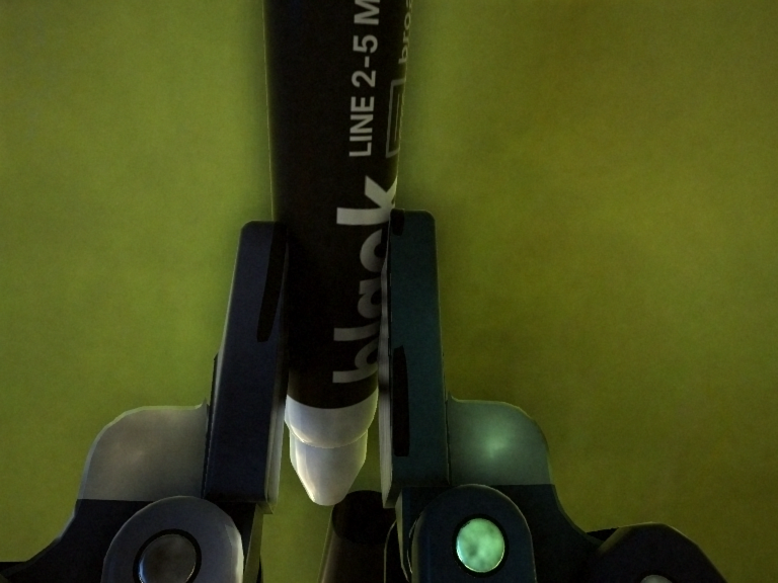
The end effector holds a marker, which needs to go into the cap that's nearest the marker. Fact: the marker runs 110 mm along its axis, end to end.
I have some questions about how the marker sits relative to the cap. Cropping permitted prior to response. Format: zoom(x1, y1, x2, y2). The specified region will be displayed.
zoom(50, 163, 470, 583)
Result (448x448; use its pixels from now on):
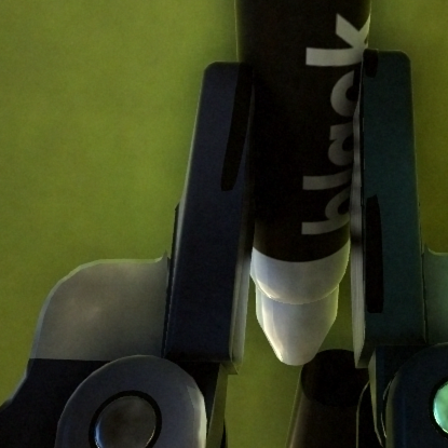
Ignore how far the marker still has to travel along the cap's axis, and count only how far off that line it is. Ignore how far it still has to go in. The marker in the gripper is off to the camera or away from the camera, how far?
Away from the camera, 1 mm.
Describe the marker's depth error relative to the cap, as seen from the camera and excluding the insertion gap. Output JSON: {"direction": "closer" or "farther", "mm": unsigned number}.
{"direction": "farther", "mm": 1}
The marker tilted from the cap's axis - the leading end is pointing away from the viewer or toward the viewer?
Away
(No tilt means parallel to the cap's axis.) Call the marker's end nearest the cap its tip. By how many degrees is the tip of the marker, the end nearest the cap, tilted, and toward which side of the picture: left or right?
2° to the right
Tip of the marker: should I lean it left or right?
Left.
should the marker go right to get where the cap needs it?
yes
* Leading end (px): (296, 347)
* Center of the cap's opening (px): (339, 377)
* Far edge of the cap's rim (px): (341, 350)
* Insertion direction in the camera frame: [-0.11, 0.93, 0.35]
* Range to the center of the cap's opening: 11.7 cm
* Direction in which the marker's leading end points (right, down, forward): [-0.07, 0.87, 0.48]
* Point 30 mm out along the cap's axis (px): (357, 241)
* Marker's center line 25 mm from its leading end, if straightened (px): (306, 232)
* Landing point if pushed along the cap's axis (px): (294, 369)
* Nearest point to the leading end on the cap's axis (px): (342, 356)
